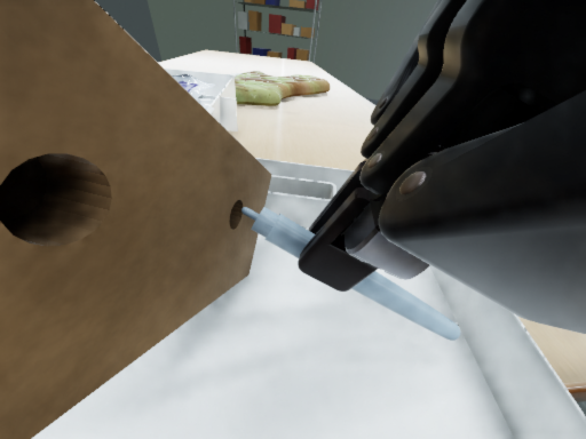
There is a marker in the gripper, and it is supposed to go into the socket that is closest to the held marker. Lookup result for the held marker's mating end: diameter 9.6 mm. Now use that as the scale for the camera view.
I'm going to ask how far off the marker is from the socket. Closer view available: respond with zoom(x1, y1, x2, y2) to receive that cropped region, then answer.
zoom(210, 160, 350, 300)
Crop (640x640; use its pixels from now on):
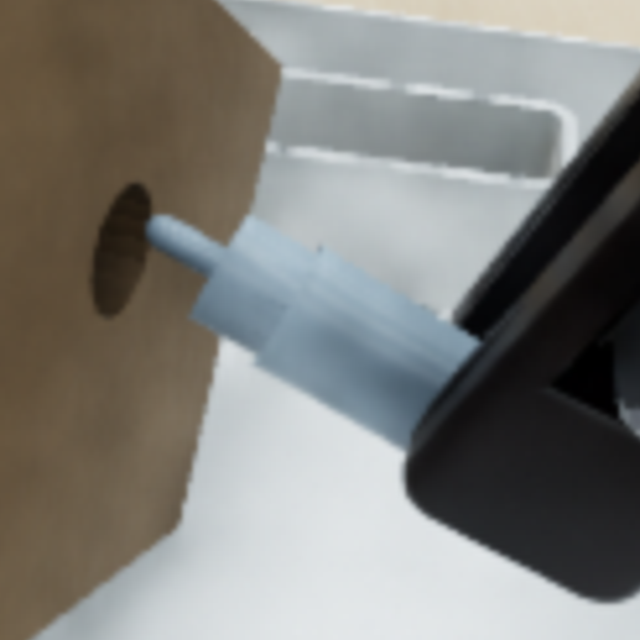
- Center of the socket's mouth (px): (123, 250)
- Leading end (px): (147, 222)
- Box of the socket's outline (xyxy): [91, 182, 152, 318]
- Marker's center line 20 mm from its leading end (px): (360, 349)
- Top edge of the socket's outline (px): (140, 182)
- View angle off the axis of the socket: 68°
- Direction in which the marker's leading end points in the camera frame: [-0.85, -0.51, -0.11]
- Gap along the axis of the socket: 1.1 mm
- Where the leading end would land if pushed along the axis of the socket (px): (134, 219)
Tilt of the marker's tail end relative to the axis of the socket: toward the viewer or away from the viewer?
Away
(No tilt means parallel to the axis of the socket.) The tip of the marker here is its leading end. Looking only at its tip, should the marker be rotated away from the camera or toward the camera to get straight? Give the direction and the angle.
Away from the camera, 14°
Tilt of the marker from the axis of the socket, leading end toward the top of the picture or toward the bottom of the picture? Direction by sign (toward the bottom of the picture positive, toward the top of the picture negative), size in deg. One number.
-17
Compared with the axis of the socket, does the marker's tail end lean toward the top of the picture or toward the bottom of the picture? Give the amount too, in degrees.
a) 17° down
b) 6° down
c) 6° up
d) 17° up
a
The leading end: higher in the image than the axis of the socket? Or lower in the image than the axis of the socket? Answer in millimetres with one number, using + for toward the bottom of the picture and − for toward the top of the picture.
-2.6
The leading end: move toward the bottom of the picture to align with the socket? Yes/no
Yes
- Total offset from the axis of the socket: 2.7 mm
